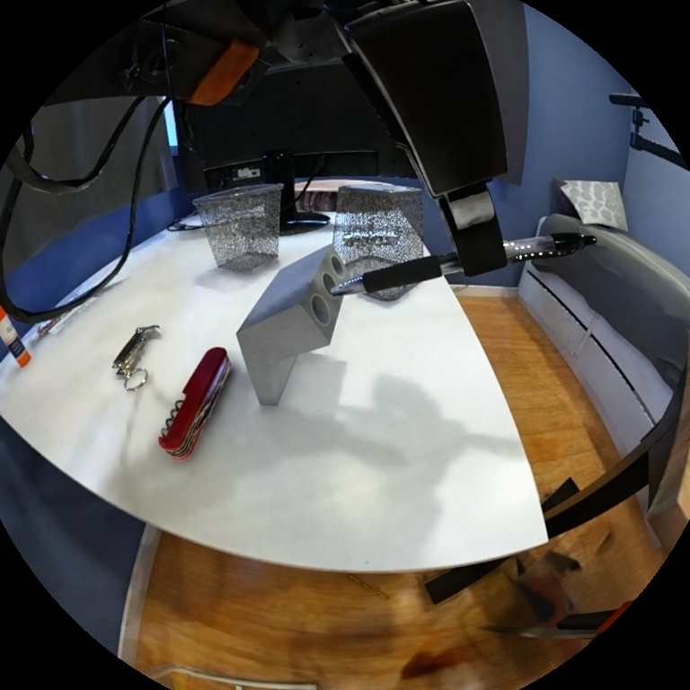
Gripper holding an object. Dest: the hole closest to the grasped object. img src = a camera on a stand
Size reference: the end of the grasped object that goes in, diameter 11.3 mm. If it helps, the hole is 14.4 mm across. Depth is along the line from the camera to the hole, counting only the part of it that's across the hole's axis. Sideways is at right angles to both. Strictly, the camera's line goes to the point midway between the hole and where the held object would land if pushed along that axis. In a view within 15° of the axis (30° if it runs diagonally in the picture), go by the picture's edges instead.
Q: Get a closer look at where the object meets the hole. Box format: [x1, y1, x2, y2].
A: [310, 240, 410, 340]
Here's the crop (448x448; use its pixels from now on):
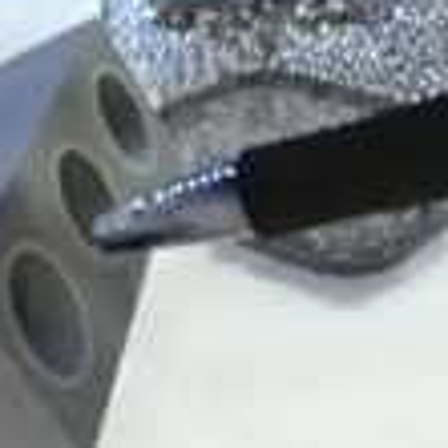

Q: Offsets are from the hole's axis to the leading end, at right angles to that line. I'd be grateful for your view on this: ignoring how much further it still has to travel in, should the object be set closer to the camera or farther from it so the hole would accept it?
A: farther

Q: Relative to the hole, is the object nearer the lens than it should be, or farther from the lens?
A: Nearer

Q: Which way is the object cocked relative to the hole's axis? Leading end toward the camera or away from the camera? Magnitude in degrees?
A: Toward, 2°

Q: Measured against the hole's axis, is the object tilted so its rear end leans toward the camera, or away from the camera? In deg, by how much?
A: Away, 2°

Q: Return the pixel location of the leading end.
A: (101, 236)

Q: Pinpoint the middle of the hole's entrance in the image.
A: (91, 203)

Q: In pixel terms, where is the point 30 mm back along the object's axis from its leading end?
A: (343, 173)

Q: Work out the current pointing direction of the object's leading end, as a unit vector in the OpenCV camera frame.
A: [-0.91, 0.17, 0.38]

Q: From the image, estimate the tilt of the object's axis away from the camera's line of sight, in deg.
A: 67°

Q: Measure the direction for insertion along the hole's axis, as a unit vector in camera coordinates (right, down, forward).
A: [-0.86, 0.26, 0.43]

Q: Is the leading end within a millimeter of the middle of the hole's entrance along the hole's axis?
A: Yes

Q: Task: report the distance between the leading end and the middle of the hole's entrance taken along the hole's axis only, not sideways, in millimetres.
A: 0.8 mm

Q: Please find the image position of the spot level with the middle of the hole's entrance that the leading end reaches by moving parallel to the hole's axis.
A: (95, 238)
